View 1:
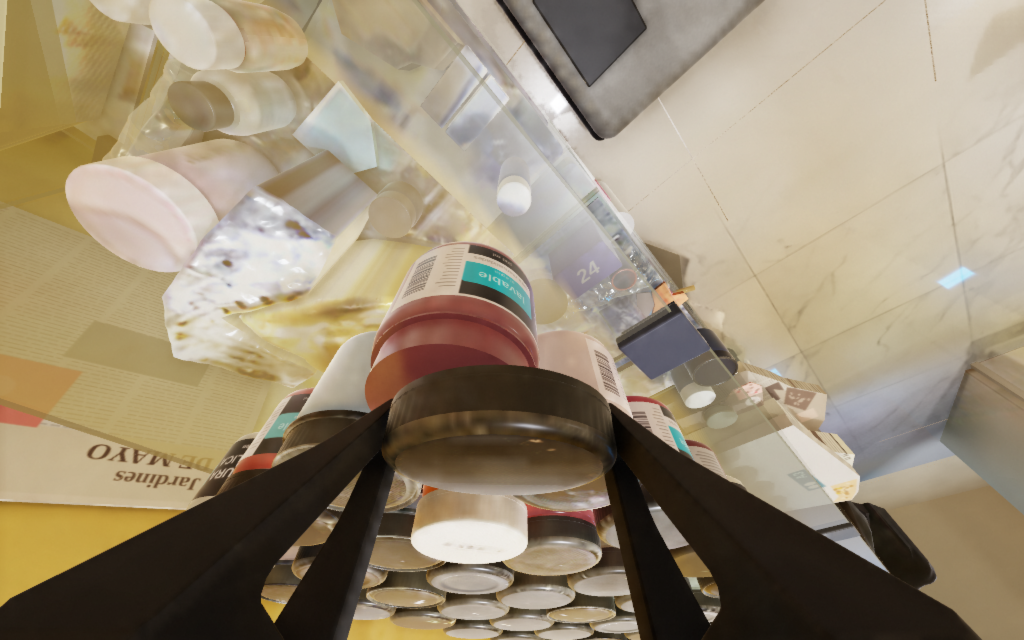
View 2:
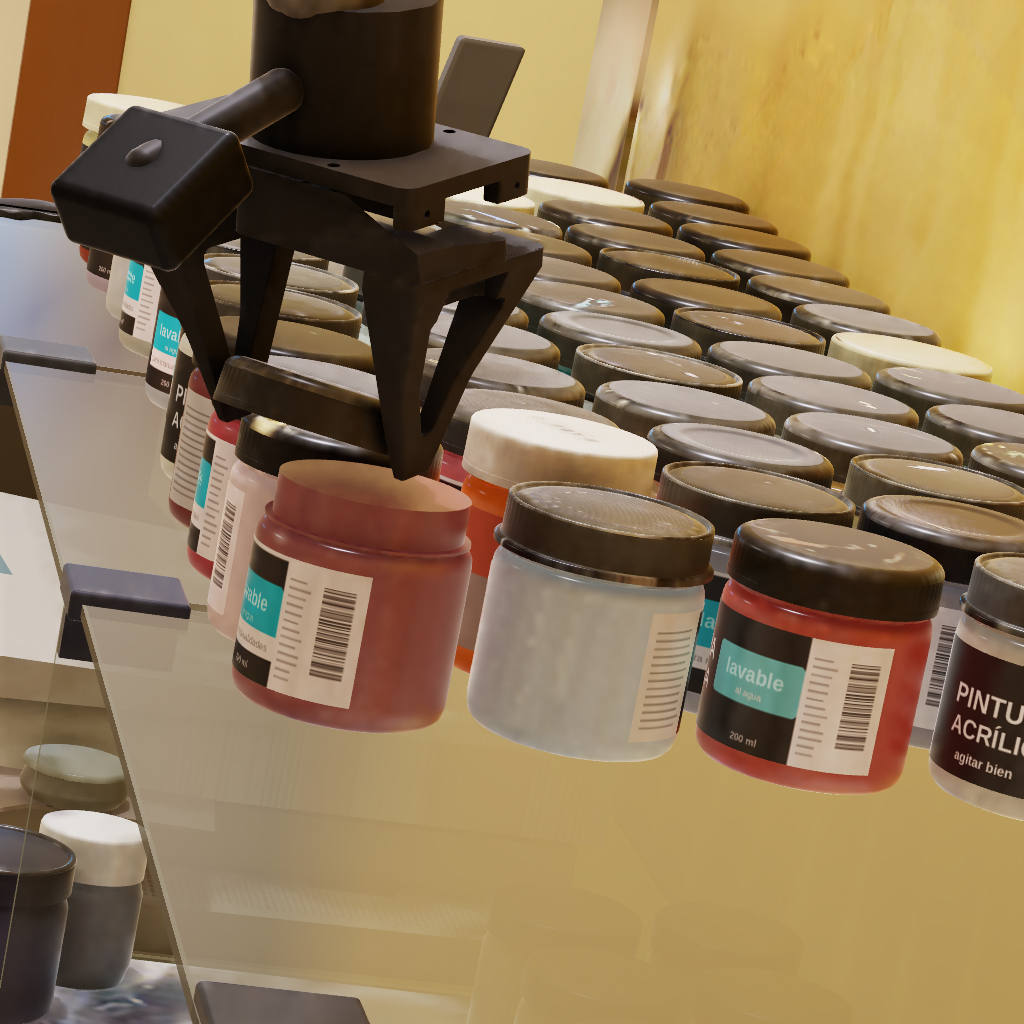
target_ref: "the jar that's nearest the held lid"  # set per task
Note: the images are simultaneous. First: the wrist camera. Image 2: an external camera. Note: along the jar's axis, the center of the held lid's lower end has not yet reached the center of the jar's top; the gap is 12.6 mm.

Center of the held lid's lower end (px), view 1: (501, 421)
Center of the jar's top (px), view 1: (449, 404)
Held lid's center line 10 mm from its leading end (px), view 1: (500, 453)
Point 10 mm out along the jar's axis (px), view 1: (445, 428)
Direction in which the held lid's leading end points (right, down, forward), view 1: [0.01, -0.77, 0.64]
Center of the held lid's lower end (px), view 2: (318, 431)
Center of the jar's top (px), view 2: (375, 485)
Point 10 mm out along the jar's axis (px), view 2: (381, 454)
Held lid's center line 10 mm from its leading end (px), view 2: (328, 401)
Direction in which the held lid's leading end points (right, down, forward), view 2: [-0.30, 0.95, 0.03]
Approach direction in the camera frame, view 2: [-0.18, 0.96, 0.20]
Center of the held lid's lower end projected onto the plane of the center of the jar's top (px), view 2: (311, 470)
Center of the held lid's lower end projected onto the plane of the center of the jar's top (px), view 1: (502, 391)
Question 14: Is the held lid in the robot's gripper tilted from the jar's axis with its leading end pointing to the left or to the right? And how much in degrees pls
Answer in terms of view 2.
7° left
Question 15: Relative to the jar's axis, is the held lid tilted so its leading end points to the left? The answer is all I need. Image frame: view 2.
Yes
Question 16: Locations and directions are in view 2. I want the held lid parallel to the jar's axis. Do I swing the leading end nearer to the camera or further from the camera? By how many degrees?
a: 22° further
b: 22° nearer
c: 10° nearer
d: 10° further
d
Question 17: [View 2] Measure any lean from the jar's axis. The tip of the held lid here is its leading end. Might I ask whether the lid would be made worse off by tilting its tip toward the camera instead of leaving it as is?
Yes
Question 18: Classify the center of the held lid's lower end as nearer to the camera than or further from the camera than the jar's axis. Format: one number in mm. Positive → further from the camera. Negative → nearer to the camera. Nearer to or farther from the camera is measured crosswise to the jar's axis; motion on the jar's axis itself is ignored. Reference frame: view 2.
4.4
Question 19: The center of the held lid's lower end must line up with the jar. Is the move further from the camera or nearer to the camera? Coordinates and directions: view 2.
Nearer
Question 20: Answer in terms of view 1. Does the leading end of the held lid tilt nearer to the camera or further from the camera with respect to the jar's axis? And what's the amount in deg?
12° nearer
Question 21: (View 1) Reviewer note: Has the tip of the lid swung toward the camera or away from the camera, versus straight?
The tip has swung 12° toward the camera.
